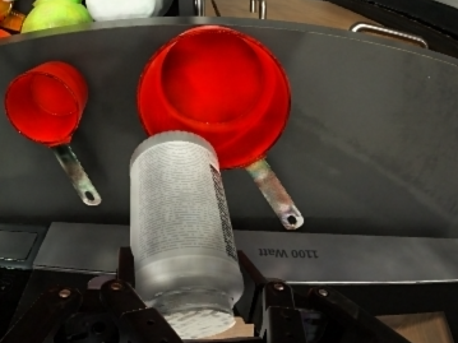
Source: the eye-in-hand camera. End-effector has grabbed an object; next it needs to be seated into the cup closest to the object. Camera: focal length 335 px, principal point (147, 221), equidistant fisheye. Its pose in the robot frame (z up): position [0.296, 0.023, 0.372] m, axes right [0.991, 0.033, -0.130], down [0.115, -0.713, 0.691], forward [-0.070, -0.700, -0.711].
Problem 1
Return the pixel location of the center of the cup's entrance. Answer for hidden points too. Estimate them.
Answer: (214, 106)
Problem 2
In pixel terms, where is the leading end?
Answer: (173, 161)
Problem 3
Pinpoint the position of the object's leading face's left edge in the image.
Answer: (132, 164)
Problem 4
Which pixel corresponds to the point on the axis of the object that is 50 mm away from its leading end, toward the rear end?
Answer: (180, 229)
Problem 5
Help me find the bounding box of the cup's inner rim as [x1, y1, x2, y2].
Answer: [140, 32, 287, 168]
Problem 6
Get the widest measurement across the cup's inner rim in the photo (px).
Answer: 148 px
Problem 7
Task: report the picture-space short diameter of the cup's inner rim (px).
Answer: 136 px
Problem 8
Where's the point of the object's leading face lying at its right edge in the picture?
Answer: (214, 159)
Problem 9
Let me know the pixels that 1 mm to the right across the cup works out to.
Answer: 1.7
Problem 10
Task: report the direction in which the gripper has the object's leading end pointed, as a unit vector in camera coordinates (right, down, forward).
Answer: [-0.03, -0.81, 0.59]
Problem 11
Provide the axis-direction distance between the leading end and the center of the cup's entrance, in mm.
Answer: 13.4 mm
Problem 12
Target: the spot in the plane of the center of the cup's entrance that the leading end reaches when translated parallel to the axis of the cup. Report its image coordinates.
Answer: (174, 149)
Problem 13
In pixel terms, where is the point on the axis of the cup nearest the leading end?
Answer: (215, 116)
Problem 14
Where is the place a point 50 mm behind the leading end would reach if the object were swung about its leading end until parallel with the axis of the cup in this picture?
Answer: (166, 217)
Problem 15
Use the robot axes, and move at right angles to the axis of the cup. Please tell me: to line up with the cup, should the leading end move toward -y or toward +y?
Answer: +y
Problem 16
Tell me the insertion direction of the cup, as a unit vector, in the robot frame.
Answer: [0.00, 0.00, -1.00]
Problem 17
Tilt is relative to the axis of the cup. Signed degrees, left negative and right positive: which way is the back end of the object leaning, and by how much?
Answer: +8°
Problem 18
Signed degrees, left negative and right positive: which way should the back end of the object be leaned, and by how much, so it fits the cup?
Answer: -8°
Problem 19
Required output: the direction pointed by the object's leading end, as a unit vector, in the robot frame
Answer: [-0.16, 0.17, -0.97]
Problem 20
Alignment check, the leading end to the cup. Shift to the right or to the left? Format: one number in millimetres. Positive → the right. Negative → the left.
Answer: +23.4
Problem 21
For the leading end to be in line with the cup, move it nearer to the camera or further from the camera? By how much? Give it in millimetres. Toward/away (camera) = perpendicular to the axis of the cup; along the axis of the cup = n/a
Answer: Nearer, 31.7 mm
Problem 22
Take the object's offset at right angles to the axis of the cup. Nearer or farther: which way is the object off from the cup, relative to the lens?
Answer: Farther
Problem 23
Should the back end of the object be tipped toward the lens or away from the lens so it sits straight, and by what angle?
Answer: Toward the lens, 10°
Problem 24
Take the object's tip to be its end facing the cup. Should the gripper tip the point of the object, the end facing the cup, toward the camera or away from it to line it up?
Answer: Away from it
